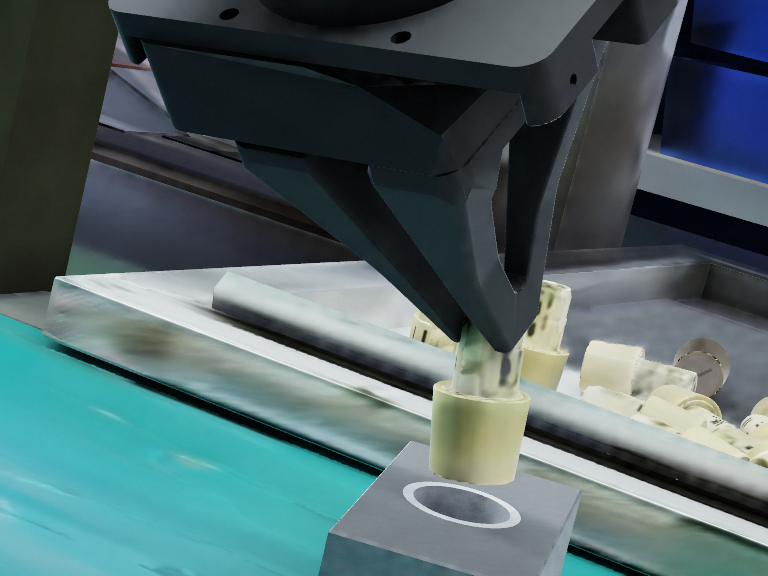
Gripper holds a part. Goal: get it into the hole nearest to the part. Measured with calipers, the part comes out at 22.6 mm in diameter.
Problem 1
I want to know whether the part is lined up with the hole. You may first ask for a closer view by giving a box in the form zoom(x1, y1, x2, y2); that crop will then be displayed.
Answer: zoom(320, 310, 580, 570)
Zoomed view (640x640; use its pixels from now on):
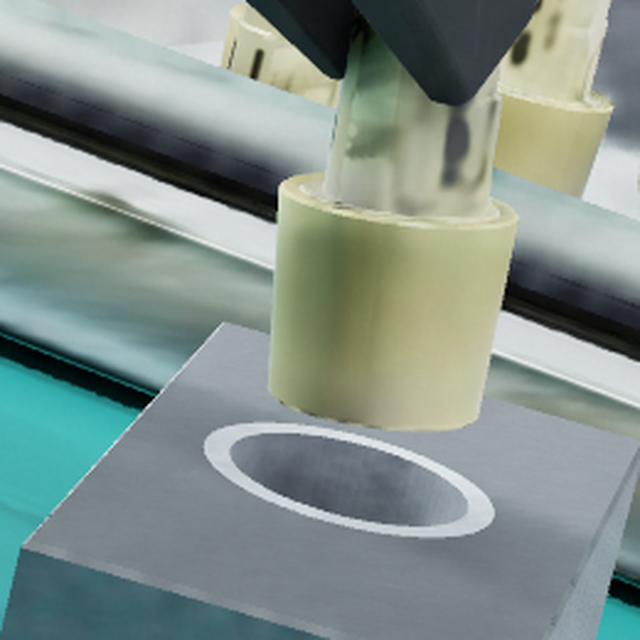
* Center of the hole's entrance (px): x=349, y=478
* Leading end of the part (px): x=372, y=404
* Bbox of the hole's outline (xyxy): [229, 432, 467, 526]
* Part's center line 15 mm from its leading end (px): x=393, y=246
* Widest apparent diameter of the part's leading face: 213 px
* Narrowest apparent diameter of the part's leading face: 48 px
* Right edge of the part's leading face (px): x=480, y=420
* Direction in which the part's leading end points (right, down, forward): [-0.12, 0.98, 0.14]
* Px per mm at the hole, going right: 10.7
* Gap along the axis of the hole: 8 mm
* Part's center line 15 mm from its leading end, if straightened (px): x=410, y=252
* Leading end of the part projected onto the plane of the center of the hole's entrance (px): x=351, y=490

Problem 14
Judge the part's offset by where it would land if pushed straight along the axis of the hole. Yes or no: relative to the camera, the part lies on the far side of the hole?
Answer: No

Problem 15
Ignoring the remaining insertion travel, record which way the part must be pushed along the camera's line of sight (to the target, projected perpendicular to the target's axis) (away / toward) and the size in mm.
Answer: Away, 3 mm

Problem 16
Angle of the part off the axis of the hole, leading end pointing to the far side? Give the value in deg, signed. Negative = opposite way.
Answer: -3.6

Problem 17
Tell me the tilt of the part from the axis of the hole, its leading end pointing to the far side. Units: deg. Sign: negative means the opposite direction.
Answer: -3.6
